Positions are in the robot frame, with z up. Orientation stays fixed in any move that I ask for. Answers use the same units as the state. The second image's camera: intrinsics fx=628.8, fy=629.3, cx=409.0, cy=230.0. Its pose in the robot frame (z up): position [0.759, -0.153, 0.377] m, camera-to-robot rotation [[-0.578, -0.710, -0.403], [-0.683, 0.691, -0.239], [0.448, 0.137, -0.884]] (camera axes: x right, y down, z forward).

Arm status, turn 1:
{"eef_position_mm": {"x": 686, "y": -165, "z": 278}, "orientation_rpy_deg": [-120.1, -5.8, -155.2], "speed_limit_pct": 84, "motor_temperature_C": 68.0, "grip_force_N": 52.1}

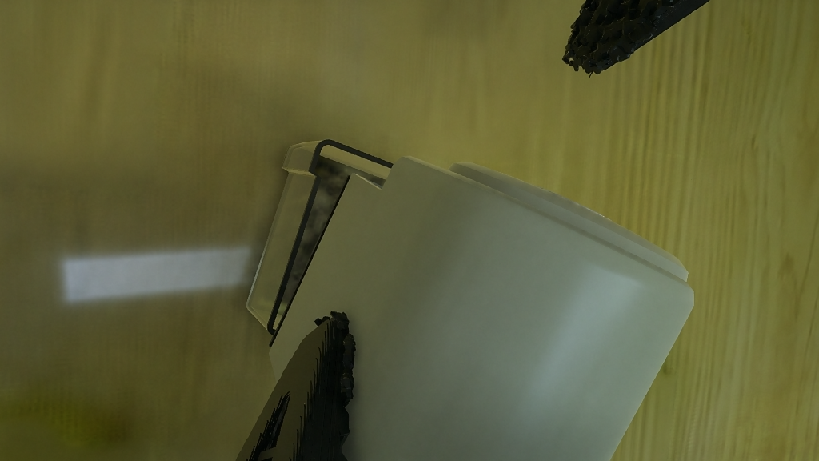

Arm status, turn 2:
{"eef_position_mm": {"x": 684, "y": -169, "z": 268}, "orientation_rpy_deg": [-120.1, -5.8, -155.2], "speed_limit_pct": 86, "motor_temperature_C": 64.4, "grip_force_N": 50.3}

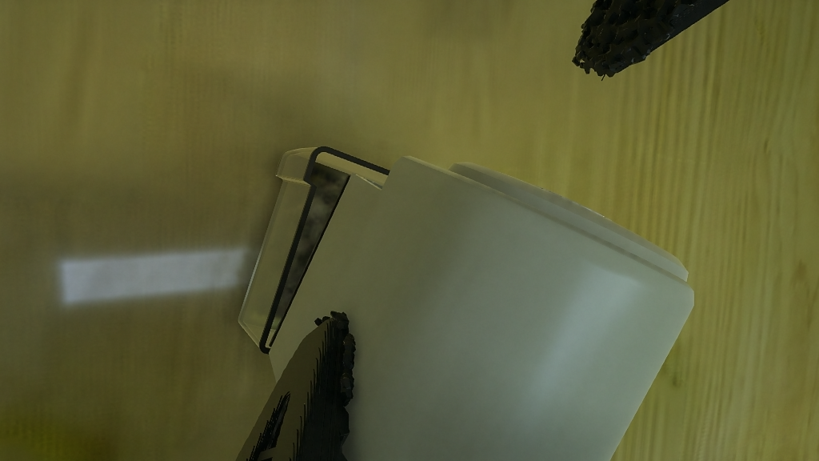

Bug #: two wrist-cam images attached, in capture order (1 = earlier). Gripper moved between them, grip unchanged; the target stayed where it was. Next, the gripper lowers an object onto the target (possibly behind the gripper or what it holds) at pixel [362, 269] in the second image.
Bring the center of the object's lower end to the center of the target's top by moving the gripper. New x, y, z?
{"x": 689, "y": -170, "z": 255}
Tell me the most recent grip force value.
50.3 N
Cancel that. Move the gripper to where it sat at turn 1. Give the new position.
{"x": 686, "y": -165, "z": 278}
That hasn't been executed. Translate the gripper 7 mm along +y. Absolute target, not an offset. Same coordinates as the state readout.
{"x": 684, "y": -162, "z": 268}
